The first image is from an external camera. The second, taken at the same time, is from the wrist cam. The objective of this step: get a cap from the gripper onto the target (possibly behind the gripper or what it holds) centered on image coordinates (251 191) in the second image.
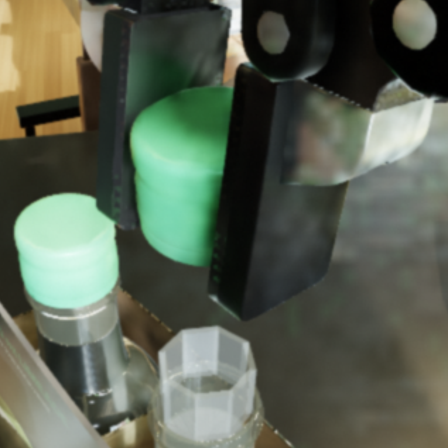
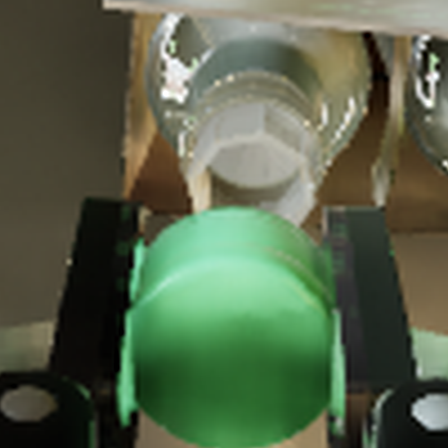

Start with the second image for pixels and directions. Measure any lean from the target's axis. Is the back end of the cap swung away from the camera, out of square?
No

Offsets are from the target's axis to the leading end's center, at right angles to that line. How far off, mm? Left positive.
1.5 mm

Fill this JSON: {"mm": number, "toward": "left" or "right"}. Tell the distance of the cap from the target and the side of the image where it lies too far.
{"mm": 1.5, "toward": "left"}
